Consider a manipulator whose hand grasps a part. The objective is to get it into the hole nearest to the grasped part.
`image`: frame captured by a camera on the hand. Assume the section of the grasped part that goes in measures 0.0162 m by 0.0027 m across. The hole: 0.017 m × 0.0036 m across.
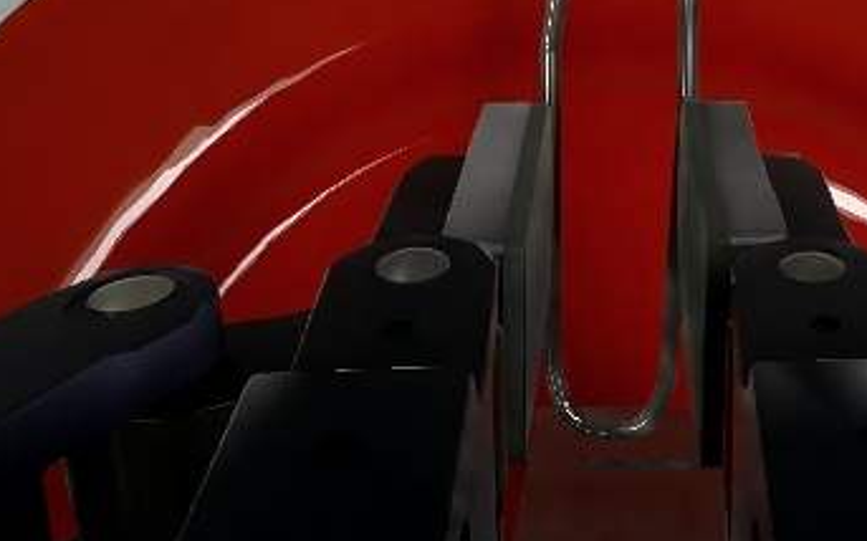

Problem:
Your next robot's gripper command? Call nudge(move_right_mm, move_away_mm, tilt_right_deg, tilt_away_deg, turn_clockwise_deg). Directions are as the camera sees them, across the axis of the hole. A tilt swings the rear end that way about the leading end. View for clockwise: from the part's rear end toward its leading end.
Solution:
nudge(5.6, 7.8, 0, 10, -16)

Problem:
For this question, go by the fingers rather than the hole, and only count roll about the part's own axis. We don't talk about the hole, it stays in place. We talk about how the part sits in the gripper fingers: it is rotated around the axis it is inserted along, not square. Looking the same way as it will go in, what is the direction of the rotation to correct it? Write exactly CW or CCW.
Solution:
CCW

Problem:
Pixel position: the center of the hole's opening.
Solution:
(653, 464)

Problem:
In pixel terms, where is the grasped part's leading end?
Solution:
(606, 438)

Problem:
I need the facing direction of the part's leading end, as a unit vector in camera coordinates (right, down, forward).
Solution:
[-0.03, 0.96, 0.26]

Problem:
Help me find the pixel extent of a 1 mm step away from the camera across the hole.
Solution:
2.4

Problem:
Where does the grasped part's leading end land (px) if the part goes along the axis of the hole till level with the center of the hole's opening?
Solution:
(605, 482)
